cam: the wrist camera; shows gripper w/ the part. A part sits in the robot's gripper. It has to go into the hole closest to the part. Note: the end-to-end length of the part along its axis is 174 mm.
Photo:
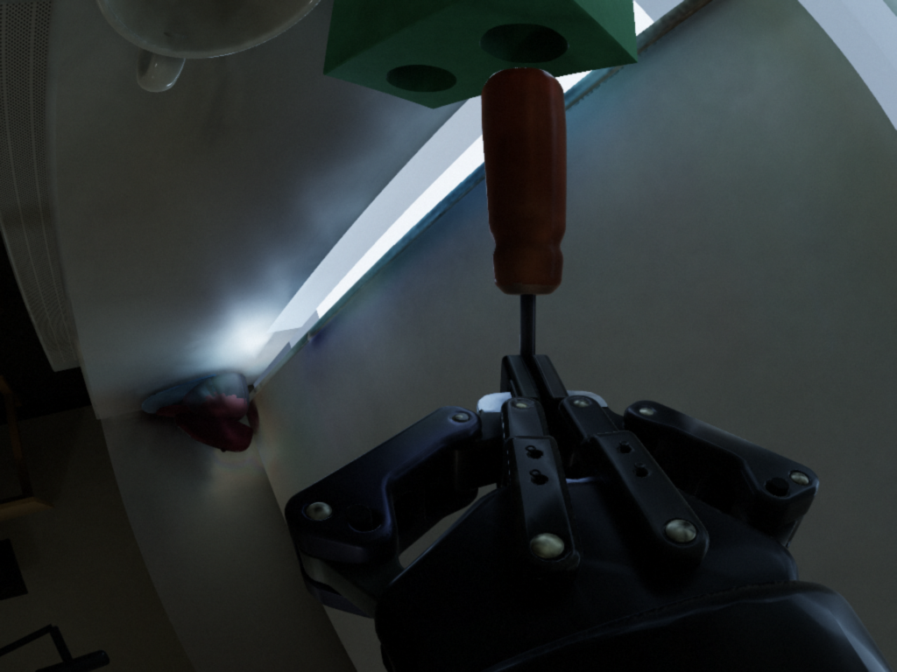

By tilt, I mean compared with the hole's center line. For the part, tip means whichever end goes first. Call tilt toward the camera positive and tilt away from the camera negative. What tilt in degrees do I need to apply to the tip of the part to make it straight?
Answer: +5.5°
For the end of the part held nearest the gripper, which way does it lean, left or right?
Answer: right
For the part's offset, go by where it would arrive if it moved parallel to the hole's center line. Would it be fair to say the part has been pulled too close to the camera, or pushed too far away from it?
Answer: pulled
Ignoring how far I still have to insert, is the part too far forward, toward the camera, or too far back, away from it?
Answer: It's too far forward.
